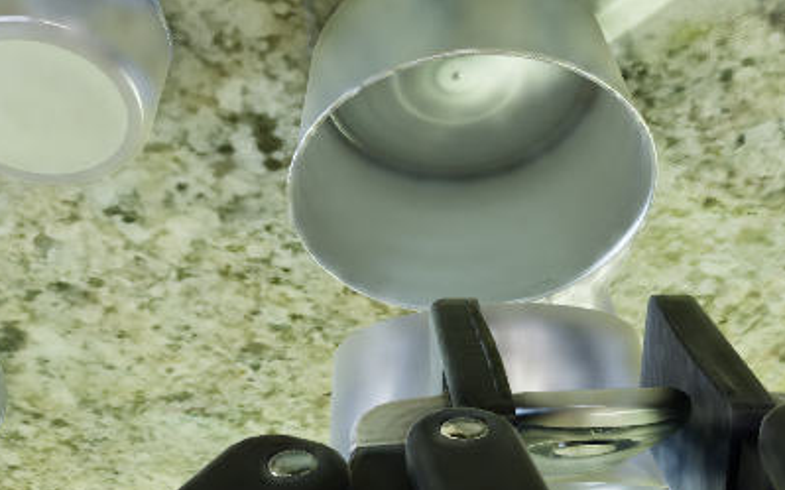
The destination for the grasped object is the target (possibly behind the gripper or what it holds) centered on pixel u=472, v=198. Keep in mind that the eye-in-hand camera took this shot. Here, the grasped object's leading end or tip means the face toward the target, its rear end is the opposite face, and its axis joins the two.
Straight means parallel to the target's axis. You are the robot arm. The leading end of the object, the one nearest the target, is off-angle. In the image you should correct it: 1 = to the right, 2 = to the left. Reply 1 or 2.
2
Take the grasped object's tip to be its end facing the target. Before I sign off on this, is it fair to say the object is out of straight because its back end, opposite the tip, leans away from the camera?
Yes
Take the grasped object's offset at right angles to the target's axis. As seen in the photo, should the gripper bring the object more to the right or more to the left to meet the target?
It should bring it more to the right.
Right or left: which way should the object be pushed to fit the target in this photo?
It should be pushed to the right.
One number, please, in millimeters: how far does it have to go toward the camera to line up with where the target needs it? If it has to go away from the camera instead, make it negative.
+9.0 mm
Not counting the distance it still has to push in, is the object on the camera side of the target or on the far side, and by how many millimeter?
On the far side, 9.0 mm.
